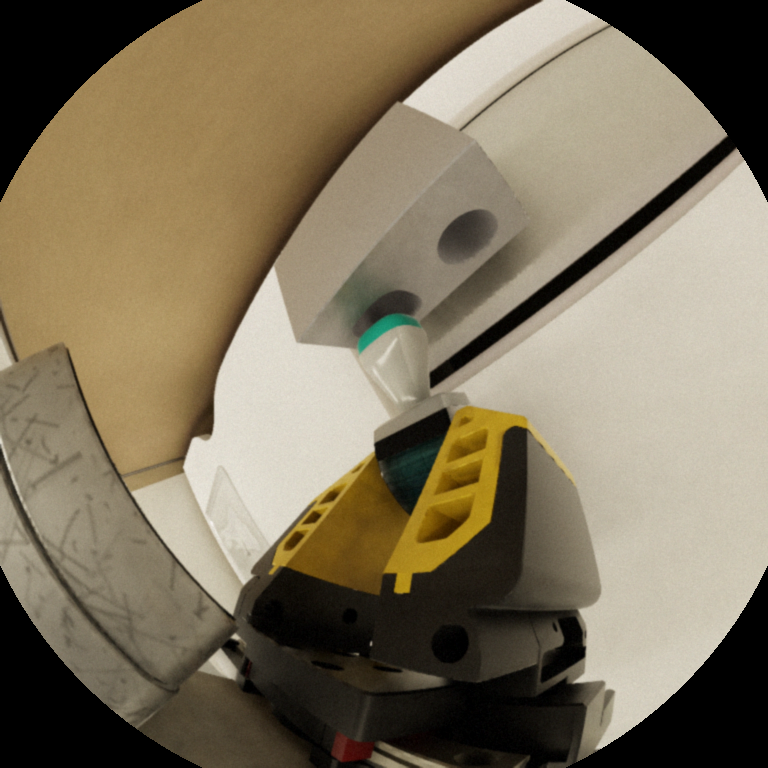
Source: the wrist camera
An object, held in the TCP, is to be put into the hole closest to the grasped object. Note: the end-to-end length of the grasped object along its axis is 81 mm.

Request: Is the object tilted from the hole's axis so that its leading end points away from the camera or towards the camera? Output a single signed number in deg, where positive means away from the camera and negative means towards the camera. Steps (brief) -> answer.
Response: If it were straight, the object would be seen about 59° from end-on
It's seen about 62° from end-on
Its back end leans 62 - 59 = 3° away from the camera, so its leading end points towards the camera
Final answer: -3

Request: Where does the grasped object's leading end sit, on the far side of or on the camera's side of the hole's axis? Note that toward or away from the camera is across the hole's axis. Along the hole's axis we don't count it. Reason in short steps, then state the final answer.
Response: Leading end at (385, 327), hole at (387, 317)
Gap along the axis ≈ 2.6 mm
Pushed straight in, it lands at (382, 323)
Its miss has a component of 2.7 px away from the camera
Scale that way ≈ 1.25 px/mm
Offset = 2.7 / 1.25 = 2.2 mm
Final answer: far side

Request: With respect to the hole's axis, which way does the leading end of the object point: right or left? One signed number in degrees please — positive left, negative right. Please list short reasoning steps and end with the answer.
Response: Leading end at (385, 327)
50 mm back along its center line: (429, 440)
If it were straight, that would be at (439, 435)
The difference has a component of 12.1 px left
At about 2.72 px/mm, that's 12.1 / 2.72 = 4.4 mm
Its back end leans asin(4.4 / 50) = 5° that way, so its leading end points right
Final answer: -5

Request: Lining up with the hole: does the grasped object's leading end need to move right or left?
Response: right
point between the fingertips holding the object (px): (428, 437)
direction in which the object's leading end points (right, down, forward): [-0.32, -0.89, 0.31]
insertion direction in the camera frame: [-0.39, -0.85, 0.36]
